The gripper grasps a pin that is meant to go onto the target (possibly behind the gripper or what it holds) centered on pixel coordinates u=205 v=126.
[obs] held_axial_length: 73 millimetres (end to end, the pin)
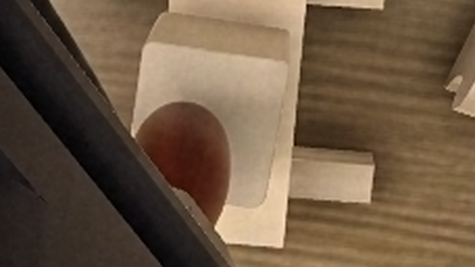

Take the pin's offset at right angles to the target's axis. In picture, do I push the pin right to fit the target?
Yes

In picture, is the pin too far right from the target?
No

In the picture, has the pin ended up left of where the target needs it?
Yes

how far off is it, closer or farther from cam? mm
farther, 3.2 mm

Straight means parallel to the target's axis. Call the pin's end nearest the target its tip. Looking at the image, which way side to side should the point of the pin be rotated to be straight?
Right

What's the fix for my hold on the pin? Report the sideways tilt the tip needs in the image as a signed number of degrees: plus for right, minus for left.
2°

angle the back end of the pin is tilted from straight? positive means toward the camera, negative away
-2°
